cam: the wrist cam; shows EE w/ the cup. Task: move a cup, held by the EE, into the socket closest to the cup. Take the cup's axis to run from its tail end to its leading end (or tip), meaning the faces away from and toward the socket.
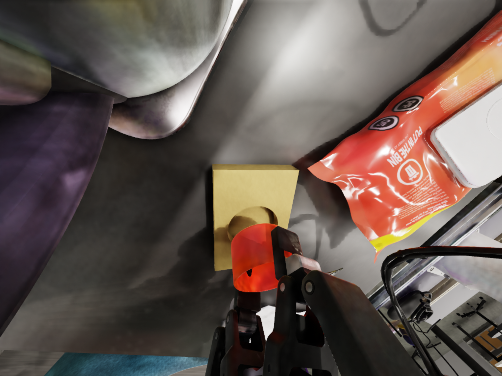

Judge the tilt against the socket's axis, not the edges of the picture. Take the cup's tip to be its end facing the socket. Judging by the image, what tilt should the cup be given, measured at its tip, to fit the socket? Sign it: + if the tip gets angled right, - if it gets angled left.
-7°

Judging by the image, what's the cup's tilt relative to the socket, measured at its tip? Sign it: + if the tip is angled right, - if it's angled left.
7°

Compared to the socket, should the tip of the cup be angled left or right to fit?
Left.

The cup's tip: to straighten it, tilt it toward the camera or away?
Away, by 13°.
